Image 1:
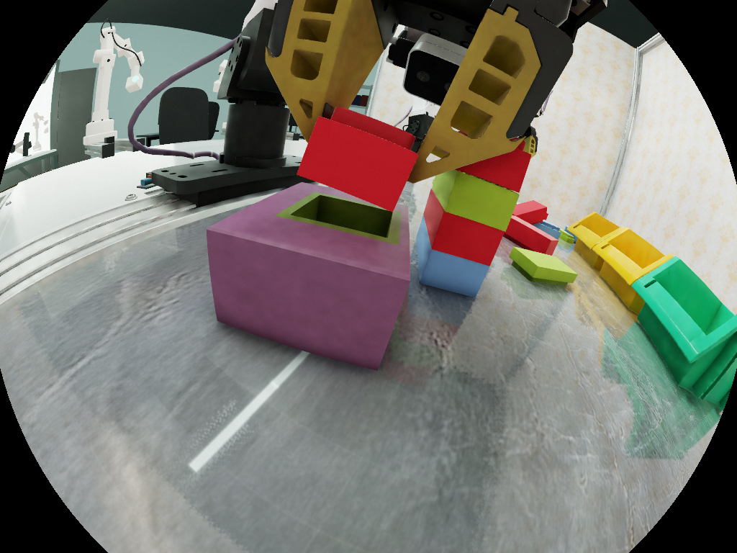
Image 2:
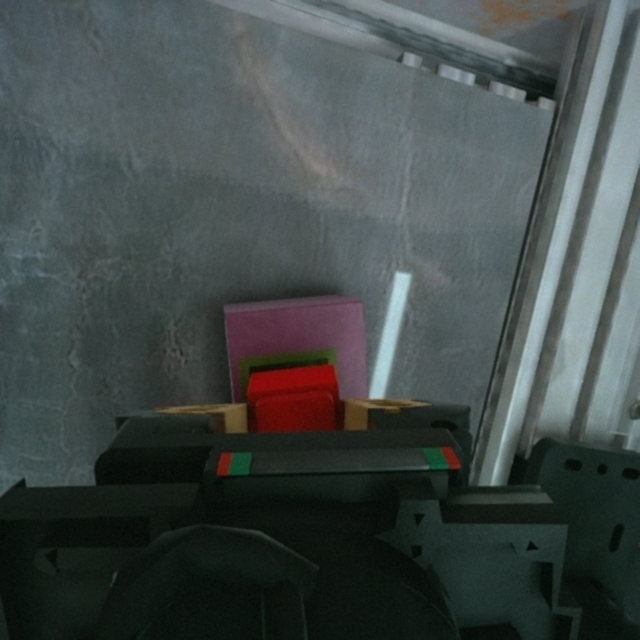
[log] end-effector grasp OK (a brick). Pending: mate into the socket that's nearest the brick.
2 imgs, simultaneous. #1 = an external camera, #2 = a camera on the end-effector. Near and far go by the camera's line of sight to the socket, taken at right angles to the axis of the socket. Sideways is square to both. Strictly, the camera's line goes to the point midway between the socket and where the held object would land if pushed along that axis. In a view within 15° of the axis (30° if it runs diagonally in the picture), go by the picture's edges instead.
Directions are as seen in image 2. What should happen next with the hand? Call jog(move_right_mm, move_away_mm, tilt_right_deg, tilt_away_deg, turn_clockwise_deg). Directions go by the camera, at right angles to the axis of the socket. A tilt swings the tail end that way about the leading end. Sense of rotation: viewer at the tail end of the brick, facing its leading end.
jog(-0.8, 0.0, 11, -2, 3)

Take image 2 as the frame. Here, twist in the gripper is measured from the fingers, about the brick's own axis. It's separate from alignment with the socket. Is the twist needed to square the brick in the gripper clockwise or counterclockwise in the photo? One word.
clockwise

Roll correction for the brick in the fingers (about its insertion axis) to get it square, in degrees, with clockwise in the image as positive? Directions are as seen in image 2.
6°
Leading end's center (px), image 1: (350, 187)
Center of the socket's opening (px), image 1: (347, 212)
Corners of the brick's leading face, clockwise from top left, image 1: (296, 174), (320, 171), (390, 199), (392, 212)
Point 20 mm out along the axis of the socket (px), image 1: (358, 159)
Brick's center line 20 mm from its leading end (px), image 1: (372, 136)
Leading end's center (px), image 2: (297, 406)
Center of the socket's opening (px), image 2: (292, 400)
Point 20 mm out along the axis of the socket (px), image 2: (300, 416)
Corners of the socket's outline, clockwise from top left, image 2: (248, 366), (328, 357), (333, 433), (255, 444)
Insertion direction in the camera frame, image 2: [-0.21, -0.13, 0.97]
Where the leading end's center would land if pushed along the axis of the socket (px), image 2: (293, 400)
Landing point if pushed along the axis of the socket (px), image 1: (345, 212)

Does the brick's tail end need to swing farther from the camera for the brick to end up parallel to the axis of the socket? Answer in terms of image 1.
No

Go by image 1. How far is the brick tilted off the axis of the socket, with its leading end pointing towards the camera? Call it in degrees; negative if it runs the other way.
+4
